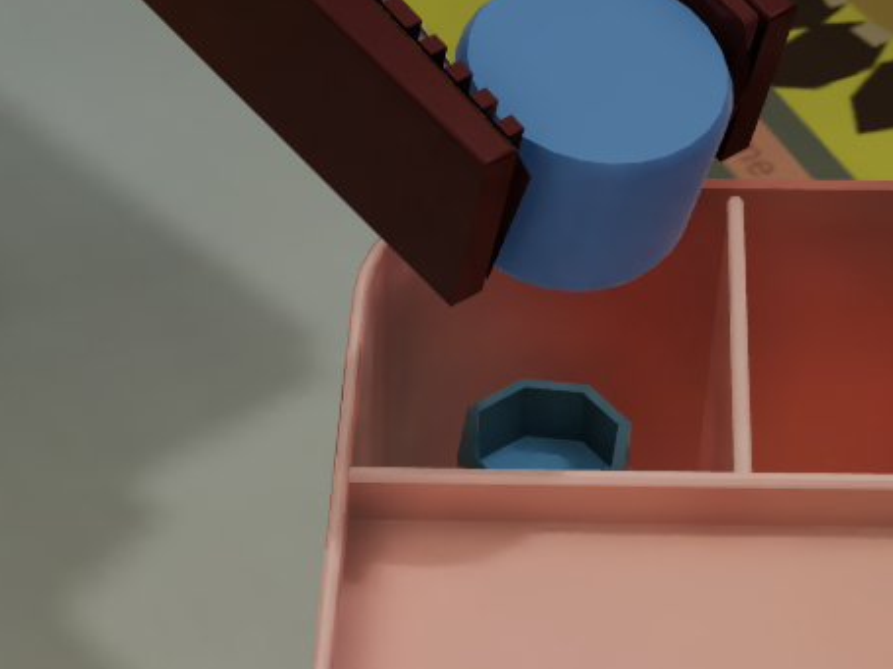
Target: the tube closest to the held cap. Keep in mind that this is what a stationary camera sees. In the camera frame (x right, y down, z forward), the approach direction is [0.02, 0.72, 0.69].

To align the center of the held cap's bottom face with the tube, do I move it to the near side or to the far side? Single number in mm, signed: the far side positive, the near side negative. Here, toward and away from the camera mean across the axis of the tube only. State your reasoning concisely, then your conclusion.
Bottom at [562, 201], tube at [544, 437]
Gap along the axis ≈ 44.8 mm
Pushed straight on, it lands at [556, 499]
Its miss has a component of 61.5 px to the near side
Scale that way ≈ 6.19 px/mm
Offset = 61.5 / 6.19 = 9.9 mm
=> 9.9
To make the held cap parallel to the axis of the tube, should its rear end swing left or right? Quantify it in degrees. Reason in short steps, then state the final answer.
Bottom at [562, 201]
20 mm back along its center line: [596, 70]
If it were straight, that would be at [565, 48]
The difference has a component of 31.1 px right
At about 10.12 px/mm, that's 31.1 / 10.12 = 3.1 mm
Its rear end leans asin(3.1 / 20) = 9° that way, so its bottom points left
=> Left, 9 deg
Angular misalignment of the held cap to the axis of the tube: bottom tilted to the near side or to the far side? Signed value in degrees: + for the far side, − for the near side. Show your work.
Bottom at [562, 201]
20 mm back along its center line: [596, 70]
If it were straight, that would be at [565, 48]
The difference has a component of 18.5 px to the near side
At about 6.22 px/mm, that's 18.5 / 6.22 = 3.0 mm
Its rear end leans asin(3.0 / 20) = 9° that way, so its bottom points to the far side
=> 9
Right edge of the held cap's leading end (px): [683, 215]
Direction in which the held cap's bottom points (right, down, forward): [-0.12, 0.60, 0.79]
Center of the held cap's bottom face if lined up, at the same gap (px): [548, 140]
